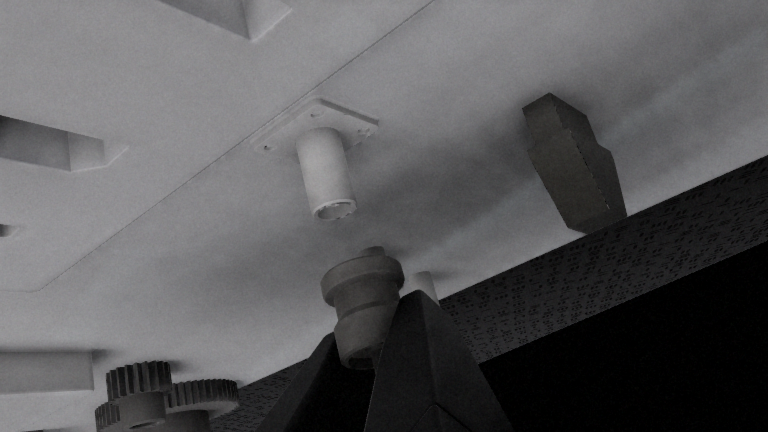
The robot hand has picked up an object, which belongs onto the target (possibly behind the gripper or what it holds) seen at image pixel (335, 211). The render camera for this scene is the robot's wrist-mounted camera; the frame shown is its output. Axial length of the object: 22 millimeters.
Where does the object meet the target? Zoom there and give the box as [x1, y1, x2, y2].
[220, 170, 450, 400]
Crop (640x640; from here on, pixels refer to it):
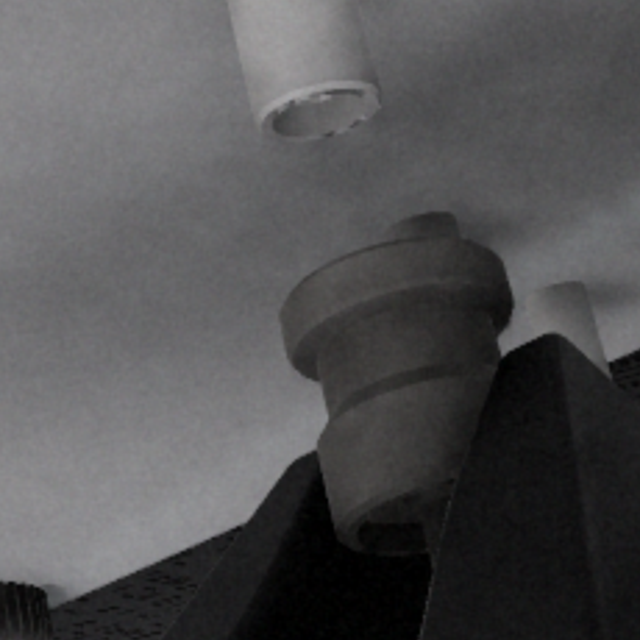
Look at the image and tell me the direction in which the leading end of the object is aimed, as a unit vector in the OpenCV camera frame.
[-0.24, -0.84, 0.48]
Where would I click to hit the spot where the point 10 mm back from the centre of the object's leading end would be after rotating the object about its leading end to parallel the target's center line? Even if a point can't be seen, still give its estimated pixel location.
(428, 442)
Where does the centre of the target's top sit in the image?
(320, 115)
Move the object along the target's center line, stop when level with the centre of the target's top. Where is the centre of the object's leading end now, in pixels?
(350, 125)
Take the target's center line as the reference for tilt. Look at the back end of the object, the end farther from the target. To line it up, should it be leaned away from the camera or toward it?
Away
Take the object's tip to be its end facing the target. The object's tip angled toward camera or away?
away
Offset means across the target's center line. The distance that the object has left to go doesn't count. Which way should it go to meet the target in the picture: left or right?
Left
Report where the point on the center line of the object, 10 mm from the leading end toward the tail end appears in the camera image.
(427, 435)
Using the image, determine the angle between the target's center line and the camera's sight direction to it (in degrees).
68°
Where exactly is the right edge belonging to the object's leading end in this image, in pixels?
(502, 261)
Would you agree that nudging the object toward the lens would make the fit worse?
No
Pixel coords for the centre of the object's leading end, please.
(391, 289)
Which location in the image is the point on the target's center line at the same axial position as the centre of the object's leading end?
(360, 283)
